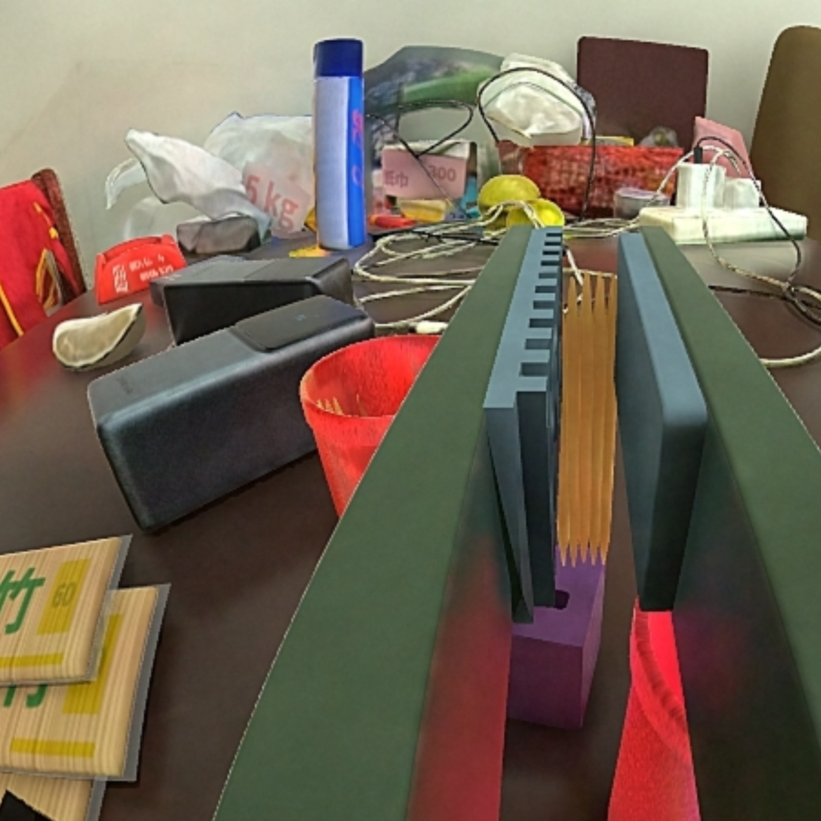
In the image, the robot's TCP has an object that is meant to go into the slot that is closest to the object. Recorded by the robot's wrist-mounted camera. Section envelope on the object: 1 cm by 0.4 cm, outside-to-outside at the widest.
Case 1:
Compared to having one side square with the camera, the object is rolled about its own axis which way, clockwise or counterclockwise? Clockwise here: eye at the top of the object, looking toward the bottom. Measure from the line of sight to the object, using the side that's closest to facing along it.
Counterclockwise
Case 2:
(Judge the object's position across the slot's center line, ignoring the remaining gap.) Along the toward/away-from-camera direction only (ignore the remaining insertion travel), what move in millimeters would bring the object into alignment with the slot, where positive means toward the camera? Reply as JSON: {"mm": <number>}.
{"mm": 0.9}
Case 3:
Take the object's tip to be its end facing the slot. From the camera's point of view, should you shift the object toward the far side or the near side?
The near side
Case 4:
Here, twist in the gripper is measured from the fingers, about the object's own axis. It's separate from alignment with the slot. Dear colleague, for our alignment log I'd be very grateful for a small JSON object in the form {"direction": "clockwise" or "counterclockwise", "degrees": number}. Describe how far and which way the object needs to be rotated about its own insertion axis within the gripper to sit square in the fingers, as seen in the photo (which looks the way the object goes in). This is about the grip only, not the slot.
{"direction": "clockwise", "degrees": 6}
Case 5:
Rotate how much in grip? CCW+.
-6°
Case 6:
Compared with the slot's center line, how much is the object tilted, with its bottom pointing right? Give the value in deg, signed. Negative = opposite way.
1
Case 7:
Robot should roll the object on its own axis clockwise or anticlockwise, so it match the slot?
clockwise
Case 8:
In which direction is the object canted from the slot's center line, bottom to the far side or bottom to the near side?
Far side
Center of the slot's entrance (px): (542, 596)
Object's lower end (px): (583, 563)
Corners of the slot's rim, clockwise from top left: (519, 583), (570, 591), (565, 610), (513, 600)
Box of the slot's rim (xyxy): [513, 583, 570, 610]
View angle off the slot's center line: 41°
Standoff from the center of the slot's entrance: 9.7 mm
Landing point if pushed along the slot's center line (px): (582, 593)
